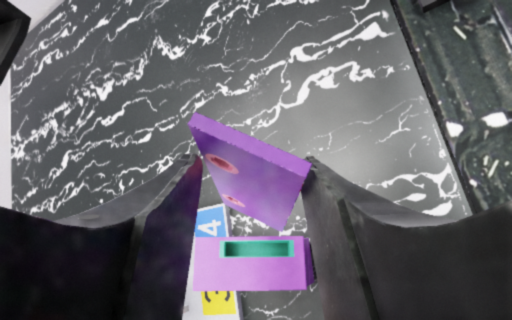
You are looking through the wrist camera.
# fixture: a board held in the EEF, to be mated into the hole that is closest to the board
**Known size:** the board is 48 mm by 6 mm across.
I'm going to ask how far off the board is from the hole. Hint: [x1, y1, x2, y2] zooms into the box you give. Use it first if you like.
[200, 120, 370, 290]
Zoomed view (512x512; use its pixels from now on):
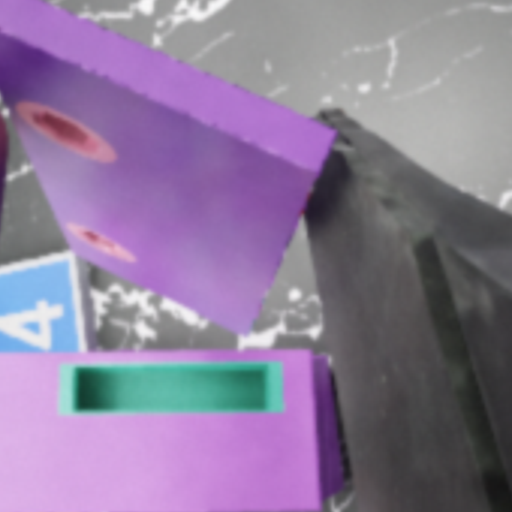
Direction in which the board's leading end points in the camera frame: [0.01, 0.36, 0.93]
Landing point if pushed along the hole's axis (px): (165, 310)
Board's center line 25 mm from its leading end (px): (161, 261)
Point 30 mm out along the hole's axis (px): (170, 376)
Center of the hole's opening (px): (171, 387)
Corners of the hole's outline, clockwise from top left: (73, 366), (268, 364), (270, 409), (72, 411)

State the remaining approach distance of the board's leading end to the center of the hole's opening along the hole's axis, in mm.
Can't tell exactly from nearly end-on: probably 20 to 48 mm. A side view would help.

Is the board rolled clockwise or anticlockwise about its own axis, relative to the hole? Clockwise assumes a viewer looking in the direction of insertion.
Clockwise

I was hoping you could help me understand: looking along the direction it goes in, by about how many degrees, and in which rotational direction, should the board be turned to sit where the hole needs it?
26.6° counterclockwise
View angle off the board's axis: 11.3°

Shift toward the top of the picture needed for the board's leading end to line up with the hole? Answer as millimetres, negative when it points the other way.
-21.1

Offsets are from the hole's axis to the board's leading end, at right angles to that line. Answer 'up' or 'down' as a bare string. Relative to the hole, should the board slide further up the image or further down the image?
down

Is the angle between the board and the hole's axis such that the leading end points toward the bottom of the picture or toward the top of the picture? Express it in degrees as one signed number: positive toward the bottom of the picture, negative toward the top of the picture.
0.2
